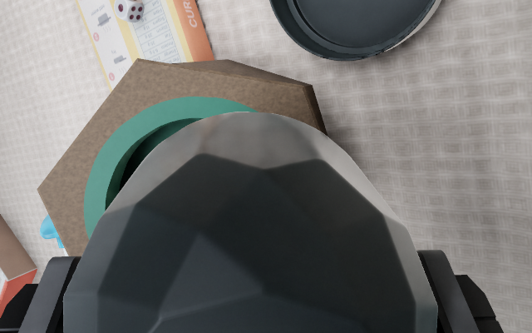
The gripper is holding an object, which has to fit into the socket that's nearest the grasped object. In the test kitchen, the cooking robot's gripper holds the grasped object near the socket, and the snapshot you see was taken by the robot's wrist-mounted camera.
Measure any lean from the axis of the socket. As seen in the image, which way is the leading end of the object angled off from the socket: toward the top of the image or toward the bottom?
top
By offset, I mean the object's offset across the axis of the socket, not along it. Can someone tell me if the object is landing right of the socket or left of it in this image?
It's landing right of it.
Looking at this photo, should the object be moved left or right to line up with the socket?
It should be moved left.
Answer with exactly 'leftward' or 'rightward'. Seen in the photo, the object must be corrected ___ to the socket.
leftward
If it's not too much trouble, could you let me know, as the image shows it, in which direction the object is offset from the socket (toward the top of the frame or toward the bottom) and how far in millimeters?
Toward the top of the frame, 6 mm
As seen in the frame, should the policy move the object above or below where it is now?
Below
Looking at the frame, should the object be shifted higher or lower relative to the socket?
Lower
